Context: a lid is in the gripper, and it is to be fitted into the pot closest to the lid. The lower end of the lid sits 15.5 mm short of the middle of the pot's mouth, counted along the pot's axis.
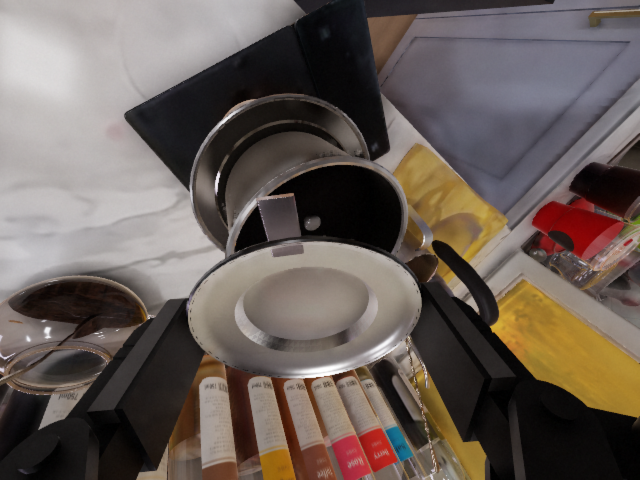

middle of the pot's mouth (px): (327, 252)
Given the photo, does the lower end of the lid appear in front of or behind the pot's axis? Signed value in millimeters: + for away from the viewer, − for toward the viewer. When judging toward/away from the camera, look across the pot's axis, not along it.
1
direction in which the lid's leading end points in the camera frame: [-0.08, -0.64, 0.77]
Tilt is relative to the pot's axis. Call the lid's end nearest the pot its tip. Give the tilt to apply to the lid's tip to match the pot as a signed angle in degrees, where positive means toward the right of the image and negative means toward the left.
-17°
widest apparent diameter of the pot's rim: 185 px
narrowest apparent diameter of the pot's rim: 130 px
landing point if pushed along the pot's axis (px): (293, 272)
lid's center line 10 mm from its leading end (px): (308, 328)
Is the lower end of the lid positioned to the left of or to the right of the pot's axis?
left
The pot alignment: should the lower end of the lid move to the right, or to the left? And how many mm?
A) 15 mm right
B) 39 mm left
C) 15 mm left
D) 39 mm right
A
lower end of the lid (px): (306, 302)
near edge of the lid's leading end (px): (280, 259)
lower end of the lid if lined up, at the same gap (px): (344, 280)
